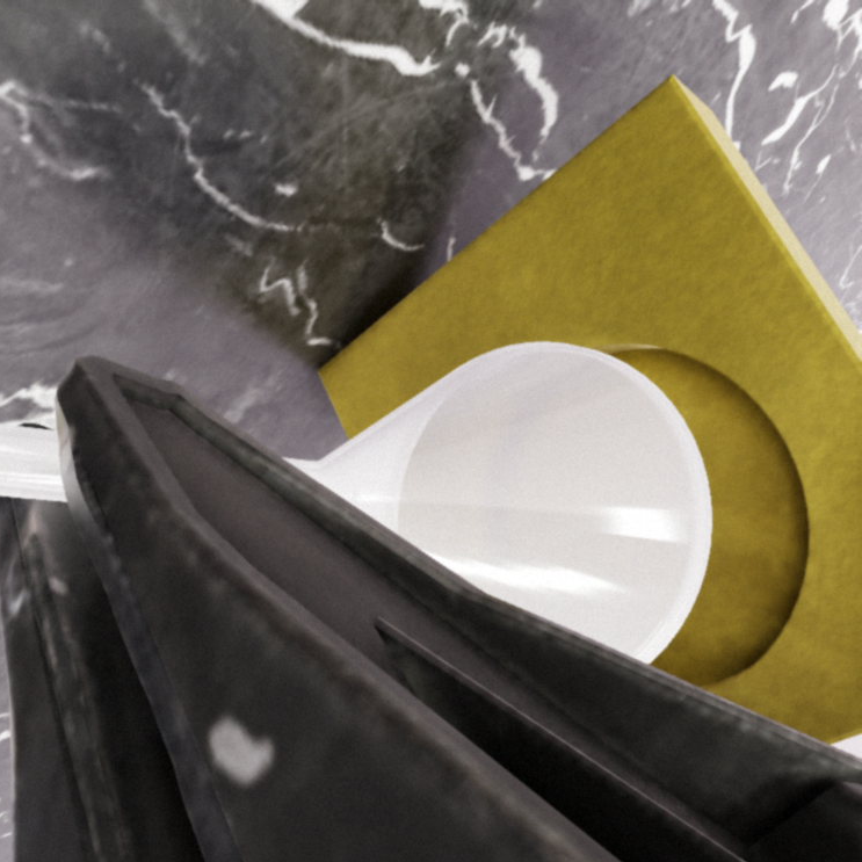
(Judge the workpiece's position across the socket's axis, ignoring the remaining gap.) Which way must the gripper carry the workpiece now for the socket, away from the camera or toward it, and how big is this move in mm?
Toward the camera, 10.9 mm.
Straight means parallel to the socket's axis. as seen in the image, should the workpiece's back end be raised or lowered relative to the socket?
it should be lowered.
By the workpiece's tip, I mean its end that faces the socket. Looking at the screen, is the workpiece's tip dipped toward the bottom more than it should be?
Yes
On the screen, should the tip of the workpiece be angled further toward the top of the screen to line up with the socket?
Yes
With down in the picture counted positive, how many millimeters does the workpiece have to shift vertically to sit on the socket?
3.6 mm
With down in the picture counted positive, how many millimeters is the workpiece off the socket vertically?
-3.6 mm
